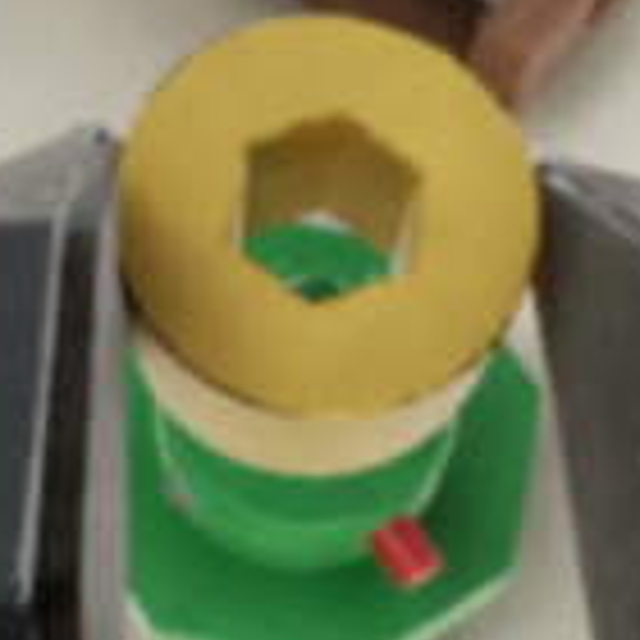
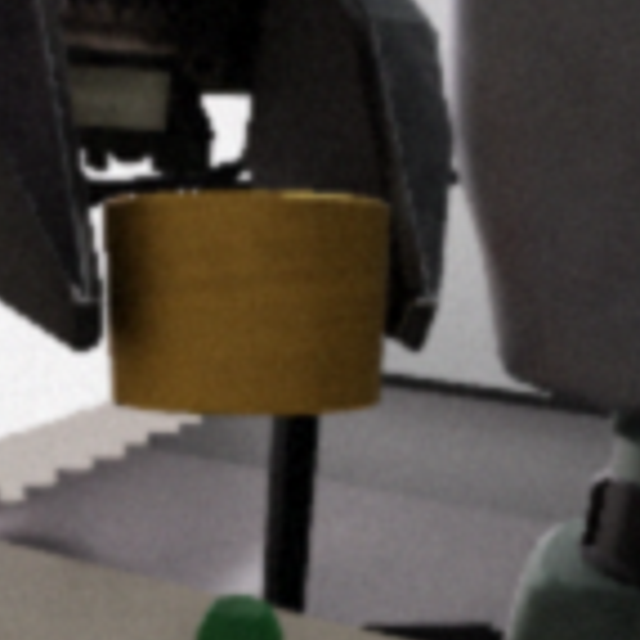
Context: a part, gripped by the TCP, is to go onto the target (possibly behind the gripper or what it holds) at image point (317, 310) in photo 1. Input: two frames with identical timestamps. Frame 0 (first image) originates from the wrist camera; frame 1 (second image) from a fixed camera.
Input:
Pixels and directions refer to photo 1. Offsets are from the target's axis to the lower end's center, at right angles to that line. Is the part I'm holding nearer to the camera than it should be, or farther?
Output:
It's nearer than it should be.
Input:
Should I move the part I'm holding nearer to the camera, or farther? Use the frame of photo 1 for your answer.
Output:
I should move it farther.
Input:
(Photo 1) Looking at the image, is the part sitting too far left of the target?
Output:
Yes
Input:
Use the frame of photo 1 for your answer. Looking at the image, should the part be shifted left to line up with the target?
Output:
No
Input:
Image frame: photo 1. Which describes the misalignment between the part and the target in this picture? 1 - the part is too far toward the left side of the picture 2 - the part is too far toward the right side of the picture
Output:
1
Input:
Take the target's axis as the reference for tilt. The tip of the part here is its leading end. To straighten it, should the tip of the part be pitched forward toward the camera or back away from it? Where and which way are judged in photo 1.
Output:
The tip should be pitched forward toward the camera.
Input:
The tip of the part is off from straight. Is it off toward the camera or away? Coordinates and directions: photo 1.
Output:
away
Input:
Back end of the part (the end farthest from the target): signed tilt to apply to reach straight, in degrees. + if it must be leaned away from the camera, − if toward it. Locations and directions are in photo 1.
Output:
7°
